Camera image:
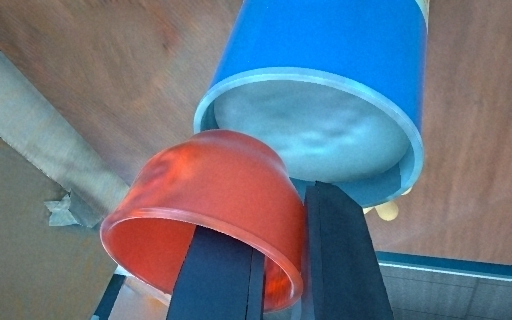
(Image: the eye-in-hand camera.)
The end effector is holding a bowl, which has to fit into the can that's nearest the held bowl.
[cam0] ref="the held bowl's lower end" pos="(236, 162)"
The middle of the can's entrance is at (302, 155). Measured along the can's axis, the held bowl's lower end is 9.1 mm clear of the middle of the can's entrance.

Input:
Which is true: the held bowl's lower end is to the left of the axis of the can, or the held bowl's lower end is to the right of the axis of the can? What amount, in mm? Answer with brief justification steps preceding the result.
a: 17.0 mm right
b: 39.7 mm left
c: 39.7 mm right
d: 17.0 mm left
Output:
Leading end at (236, 162), can at (302, 155)
Gap along the axis ≈ 9.1 mm
Pushed straight in, it lands at (244, 135)
Its miss has a component of 60.7 px to the left
Scale that way ≈ 3.57 px/mm
Offset = 60.7 / 3.57 = 17.0 mm
So: d
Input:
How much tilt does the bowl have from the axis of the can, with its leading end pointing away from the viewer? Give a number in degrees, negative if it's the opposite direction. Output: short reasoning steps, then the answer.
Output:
Leading end at (236, 162)
10 mm back along its center line: (225, 192)
If it were straight, that would be at (225, 194)
The difference has a component of 1.7 px toward the viewer
At about 1.75 px/mm, that's 1.7 / 1.75 = 1.0 mm
Its tail end leans asin(1.0 / 10) = 6° that way, so its leading end points away from the viewer
So: 6
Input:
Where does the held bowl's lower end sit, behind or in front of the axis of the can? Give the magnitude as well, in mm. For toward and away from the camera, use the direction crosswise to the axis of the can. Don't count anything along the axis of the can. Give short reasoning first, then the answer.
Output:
Leading end at (236, 162), can at (302, 155)
Gap along the axis ≈ 9.1 mm
Pushed straight in, it lands at (244, 135)
Its miss has a component of 4.4 px toward the viewer
Scale that way ≈ 1.98 px/mm
Offset = 4.4 / 1.98 = 2.2 mm
So: In front, 2.2 mm
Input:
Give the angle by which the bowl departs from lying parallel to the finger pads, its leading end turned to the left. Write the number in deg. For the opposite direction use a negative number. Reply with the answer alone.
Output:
-9
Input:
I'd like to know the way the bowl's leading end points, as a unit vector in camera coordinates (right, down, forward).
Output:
[0.24, -0.76, 0.60]
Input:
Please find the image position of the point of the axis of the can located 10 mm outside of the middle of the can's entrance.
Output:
(295, 186)
